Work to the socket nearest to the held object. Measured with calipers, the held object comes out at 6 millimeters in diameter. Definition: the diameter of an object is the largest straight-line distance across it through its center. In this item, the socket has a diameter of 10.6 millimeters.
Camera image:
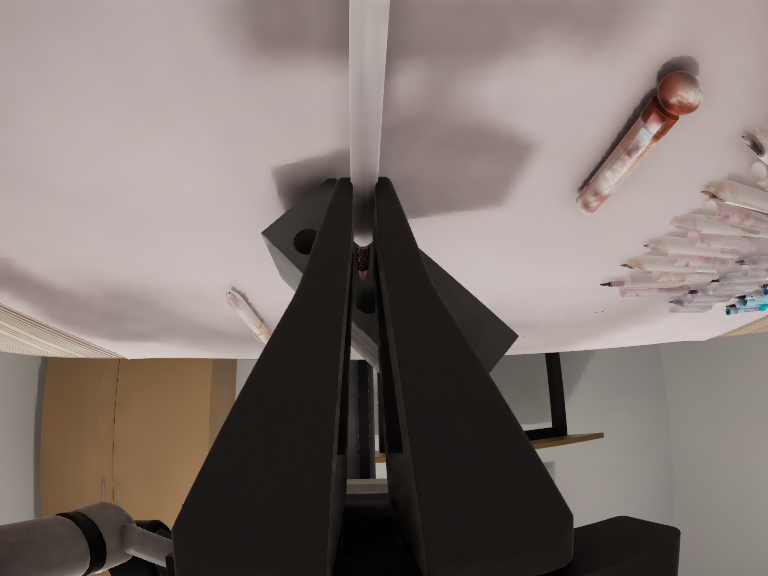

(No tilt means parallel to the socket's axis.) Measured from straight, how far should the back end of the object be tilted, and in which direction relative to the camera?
6.7°, toward the camera
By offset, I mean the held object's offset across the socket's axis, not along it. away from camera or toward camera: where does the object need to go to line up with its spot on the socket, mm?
toward camera, 1.9 mm
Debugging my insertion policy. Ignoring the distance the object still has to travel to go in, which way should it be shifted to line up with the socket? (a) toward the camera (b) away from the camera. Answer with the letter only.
a
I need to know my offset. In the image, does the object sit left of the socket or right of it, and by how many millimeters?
Left of it, 2.6 mm
